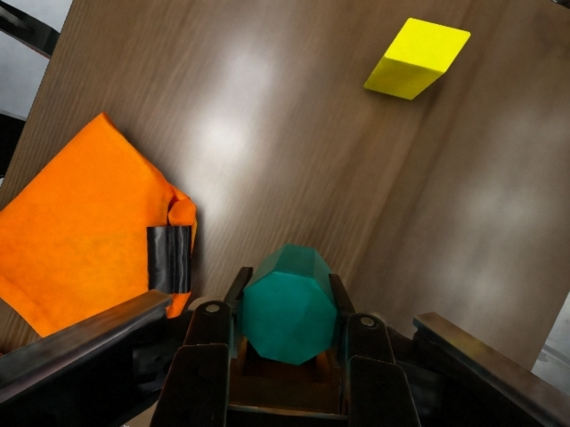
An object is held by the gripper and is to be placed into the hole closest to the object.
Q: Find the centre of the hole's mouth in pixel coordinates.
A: [283, 347]
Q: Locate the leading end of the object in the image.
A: [285, 331]
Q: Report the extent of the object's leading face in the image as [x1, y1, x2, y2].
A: [256, 305, 306, 367]
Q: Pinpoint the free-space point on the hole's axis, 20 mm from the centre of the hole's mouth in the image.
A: [287, 308]
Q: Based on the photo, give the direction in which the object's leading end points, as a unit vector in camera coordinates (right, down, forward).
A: [-0.14, 0.98, 0.16]
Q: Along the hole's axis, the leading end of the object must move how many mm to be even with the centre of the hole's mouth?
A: 11.2 mm
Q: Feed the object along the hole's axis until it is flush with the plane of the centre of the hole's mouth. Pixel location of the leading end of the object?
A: [283, 353]
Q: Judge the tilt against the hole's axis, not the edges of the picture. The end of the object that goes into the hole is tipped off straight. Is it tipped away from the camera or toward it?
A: away
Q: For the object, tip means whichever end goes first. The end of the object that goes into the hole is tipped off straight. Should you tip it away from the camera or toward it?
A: toward
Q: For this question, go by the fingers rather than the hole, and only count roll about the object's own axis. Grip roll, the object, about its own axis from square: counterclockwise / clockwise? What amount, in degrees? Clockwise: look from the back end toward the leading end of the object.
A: 6° clockwise
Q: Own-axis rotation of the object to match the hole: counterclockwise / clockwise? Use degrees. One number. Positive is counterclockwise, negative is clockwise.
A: 7
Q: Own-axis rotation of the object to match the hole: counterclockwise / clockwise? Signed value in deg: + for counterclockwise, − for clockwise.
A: 7
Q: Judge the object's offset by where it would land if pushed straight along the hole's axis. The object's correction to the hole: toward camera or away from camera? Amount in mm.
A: Away from camera, 4.9 mm.
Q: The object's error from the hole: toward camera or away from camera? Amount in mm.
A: Toward camera, 4.9 mm.
